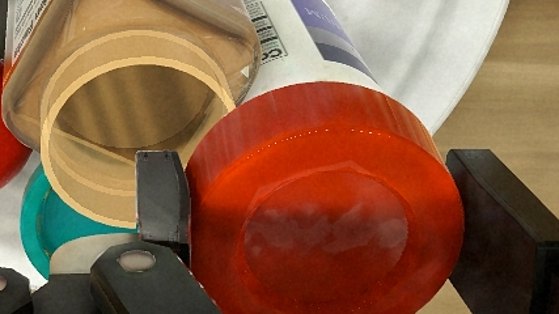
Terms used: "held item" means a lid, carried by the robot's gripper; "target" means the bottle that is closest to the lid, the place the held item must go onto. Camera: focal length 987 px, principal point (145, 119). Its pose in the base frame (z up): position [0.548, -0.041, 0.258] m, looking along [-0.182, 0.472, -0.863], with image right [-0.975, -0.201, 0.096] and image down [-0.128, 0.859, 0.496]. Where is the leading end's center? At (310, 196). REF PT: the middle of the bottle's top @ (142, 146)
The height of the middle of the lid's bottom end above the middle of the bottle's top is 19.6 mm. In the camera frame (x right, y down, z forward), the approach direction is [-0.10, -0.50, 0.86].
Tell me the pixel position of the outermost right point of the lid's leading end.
(440, 162)
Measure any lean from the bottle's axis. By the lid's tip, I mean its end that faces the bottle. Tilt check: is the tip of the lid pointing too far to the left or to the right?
right
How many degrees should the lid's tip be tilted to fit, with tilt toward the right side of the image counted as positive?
-3°
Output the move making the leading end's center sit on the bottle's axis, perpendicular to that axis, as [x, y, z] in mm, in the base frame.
[25.7, 6.0, 0.0]
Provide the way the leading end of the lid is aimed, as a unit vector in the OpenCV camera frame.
[-0.04, -0.49, 0.87]
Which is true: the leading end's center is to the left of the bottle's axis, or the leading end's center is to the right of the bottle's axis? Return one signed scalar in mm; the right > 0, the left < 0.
25.6
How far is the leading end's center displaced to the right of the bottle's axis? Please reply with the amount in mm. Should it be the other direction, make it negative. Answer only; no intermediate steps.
25.6
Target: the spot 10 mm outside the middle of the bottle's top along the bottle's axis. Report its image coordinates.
(147, 176)
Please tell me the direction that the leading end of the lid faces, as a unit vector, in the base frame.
[-0.05, 0.00, -1.00]
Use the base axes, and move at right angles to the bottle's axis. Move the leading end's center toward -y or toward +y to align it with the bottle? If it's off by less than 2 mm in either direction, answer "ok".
+y
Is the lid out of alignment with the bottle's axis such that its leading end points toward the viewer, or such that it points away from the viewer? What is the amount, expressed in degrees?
away, 1°
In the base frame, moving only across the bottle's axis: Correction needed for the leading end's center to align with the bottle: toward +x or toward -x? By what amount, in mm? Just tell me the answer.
+x, 25.7 mm
